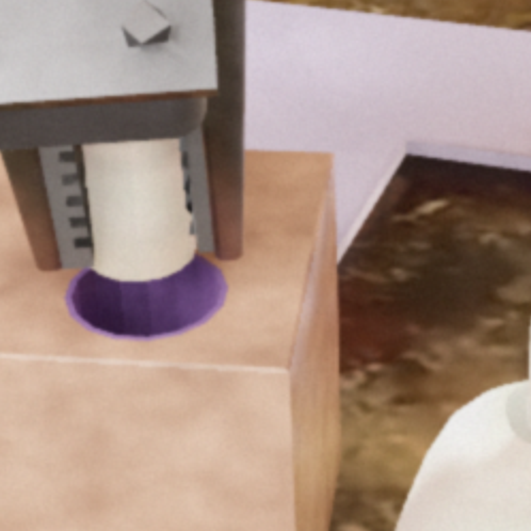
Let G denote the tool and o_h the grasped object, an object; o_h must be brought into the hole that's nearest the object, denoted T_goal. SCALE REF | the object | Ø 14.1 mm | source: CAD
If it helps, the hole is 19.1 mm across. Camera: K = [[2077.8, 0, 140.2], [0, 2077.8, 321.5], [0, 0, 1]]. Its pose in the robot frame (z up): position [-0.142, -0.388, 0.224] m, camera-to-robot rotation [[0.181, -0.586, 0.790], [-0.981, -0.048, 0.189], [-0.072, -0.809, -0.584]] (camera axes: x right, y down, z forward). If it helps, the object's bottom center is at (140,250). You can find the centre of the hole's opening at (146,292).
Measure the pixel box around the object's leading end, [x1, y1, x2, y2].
[84, 220, 196, 282]
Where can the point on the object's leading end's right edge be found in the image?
(196,245)
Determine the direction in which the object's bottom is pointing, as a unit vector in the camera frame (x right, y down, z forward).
[0.08, 0.82, 0.57]
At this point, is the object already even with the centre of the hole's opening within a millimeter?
No
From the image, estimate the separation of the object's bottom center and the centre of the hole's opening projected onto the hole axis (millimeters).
5 mm
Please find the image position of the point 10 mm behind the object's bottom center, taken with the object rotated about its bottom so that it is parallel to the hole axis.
(134,185)
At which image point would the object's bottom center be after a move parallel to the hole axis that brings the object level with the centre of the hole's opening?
(143,284)
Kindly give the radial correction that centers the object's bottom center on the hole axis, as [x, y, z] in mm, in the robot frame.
[-1.8, -0.7, 0.0]
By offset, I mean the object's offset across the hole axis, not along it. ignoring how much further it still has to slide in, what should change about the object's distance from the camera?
make it closer
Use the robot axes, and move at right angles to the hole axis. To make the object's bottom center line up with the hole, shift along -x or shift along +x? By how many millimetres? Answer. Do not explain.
-x, 2 mm
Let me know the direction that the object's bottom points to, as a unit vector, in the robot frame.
[-0.01, 0.00, -1.00]
